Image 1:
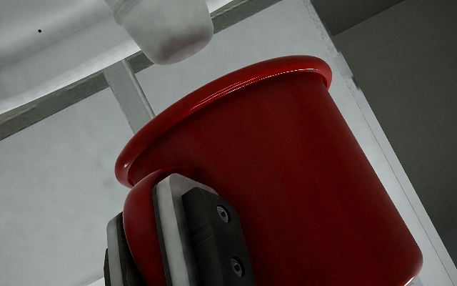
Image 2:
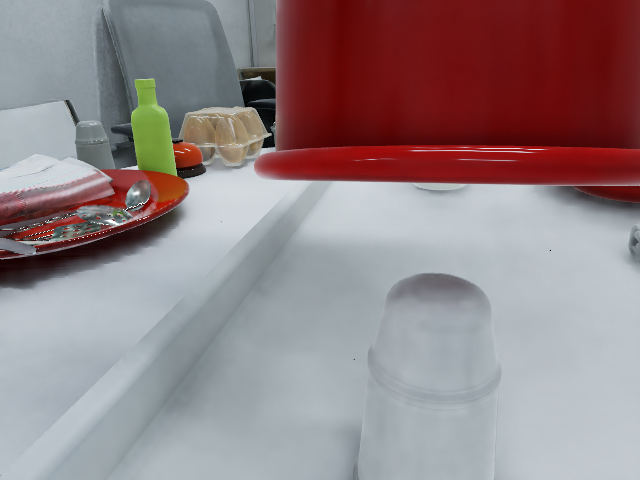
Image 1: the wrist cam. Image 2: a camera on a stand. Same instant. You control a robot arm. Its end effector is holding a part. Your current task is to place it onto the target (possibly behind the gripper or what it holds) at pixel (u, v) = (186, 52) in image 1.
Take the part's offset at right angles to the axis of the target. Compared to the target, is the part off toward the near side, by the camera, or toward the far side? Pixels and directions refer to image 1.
Toward the far side, 3.5 mm.

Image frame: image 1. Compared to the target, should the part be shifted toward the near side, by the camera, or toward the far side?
Toward the near side, 3.5 mm.

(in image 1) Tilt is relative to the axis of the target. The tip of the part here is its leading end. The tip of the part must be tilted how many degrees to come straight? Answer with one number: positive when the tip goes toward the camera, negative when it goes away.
+13°
